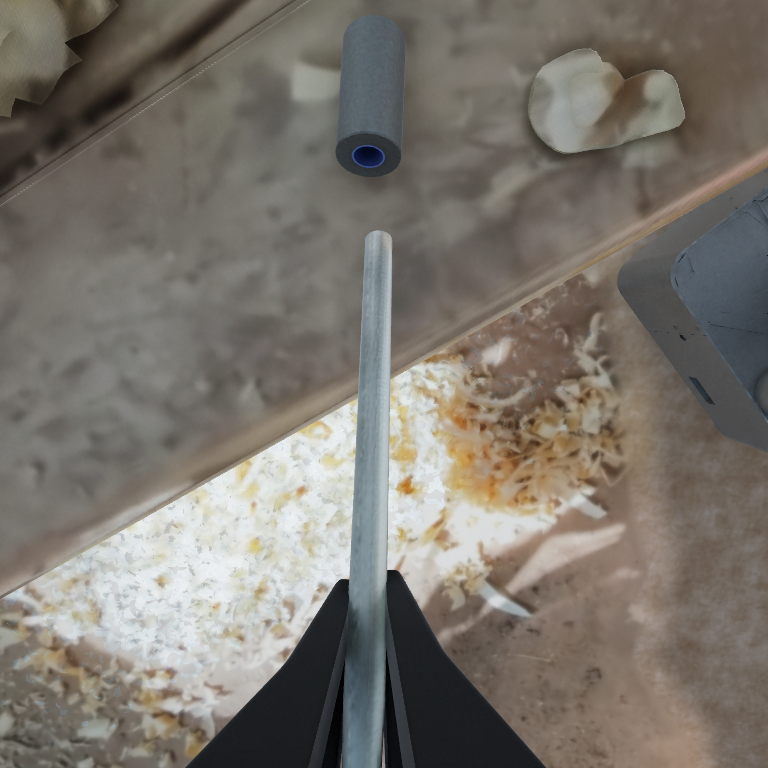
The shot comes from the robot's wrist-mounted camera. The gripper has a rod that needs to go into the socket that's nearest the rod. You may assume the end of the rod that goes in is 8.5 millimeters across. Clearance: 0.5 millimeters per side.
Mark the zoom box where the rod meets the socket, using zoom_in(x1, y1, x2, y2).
zoom_in(220, 90, 490, 360)
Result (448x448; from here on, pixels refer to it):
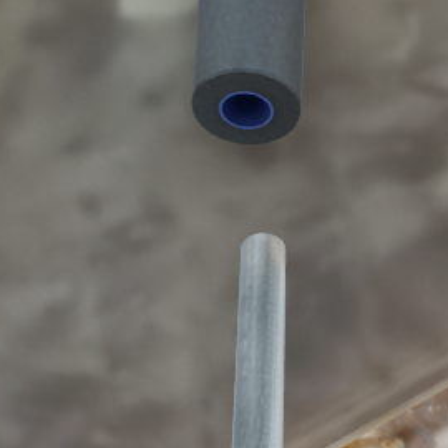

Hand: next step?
Swing the rod's tail end 17 degrees away from the camera, pivoting on its leading end. Move the rod 4.6 mm left. Then guide it straight in.
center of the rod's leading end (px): (263, 246)
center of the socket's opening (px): (246, 110)
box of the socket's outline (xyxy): [221, 93, 270, 126]
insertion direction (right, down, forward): [0.04, -0.99, 0.16]
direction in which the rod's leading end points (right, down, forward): [0.02, -0.90, 0.44]
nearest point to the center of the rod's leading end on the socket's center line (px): (238, 245)
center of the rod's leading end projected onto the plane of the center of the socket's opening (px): (270, 111)
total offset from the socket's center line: 4.6 mm
